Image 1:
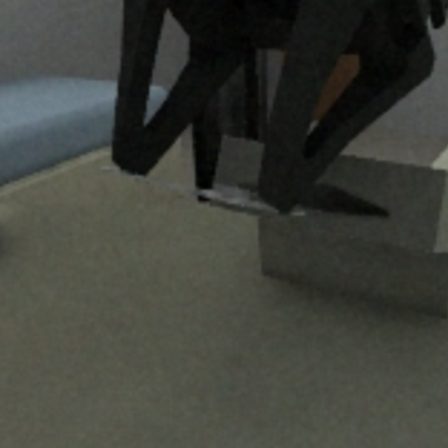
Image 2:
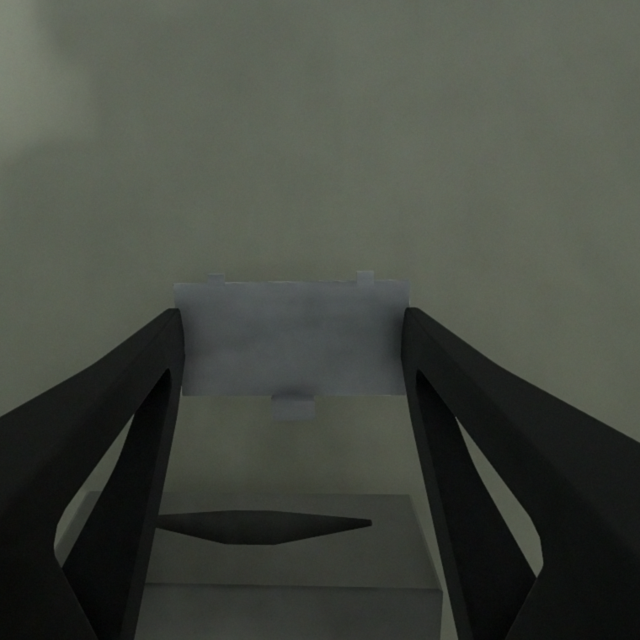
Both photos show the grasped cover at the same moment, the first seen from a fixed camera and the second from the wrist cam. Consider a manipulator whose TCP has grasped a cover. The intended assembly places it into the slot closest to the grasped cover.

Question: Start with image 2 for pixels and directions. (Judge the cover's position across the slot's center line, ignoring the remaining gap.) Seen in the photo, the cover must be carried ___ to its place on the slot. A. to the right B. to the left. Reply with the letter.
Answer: B

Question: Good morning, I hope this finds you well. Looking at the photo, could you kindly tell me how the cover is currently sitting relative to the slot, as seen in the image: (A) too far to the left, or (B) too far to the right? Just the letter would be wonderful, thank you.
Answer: B

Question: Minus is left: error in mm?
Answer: 12 mm

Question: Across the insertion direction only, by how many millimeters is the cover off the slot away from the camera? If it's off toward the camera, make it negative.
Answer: +5 mm

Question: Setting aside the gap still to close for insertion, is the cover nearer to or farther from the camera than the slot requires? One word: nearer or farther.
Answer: farther
